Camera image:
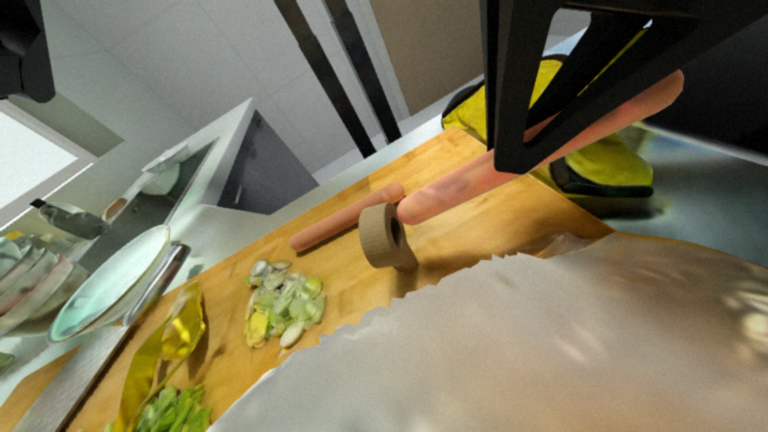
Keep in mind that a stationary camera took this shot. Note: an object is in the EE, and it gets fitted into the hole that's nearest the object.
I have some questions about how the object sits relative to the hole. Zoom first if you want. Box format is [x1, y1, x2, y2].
[360, 150, 520, 310]
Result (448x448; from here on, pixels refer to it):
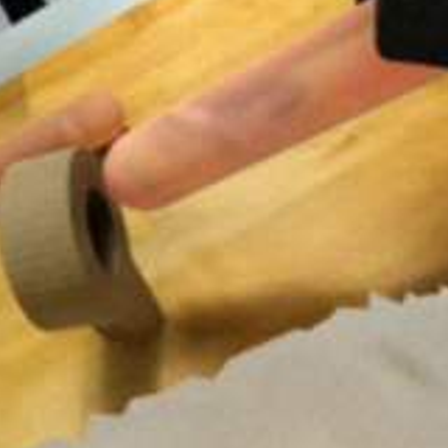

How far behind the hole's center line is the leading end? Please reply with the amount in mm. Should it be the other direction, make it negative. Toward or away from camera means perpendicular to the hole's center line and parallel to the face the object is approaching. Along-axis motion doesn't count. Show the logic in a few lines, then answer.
Leading end at [110, 187], hole at [103, 231]
Gap along the axis ≈ 1.8 mm
Pushed straight in, it lands at [103, 189]
Its miss has a component of 9.6 px away from the viewer
Scale that way ≈ 1.28 px/mm
Offset = 9.6 / 1.28 = 7.5 mm
Answer: 7.5

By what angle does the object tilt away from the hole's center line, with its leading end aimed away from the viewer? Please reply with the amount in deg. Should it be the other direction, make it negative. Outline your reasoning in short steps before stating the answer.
If it were straight, the object would be seen about 74° from end-on
It's seen about 64° from end-on
Its tail end leans 74 - 64 = 10° toward the viewer, so its leading end points away from the viewer
Answer: 10

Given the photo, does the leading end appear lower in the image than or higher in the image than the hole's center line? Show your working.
Leading end at [110, 187], hole at [103, 231]
Gap along the axis ≈ 1.8 mm
Pushed straight in, it lands at [103, 189]
Its miss has a component of 40.4 px toward the top of the picture
Scale that way ≈ 4.44 px/mm
Offset = 40.4 / 4.44 = 9.1 mm
Answer: higher

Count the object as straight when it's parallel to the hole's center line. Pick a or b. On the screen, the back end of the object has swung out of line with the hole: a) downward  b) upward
b

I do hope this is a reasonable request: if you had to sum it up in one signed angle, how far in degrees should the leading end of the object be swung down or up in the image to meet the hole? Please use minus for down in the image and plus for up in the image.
+12°

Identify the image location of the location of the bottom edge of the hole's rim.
[114, 276]

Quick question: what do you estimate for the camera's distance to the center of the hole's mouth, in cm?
14.3 cm

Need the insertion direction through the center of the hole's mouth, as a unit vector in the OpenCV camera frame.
[-0.91, 0.23, 0.33]

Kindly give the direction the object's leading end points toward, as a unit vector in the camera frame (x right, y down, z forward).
[-0.77, 0.41, 0.48]

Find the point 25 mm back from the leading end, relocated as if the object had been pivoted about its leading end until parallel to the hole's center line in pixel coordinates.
[218, 161]

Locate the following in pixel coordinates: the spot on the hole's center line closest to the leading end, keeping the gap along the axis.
[111, 229]
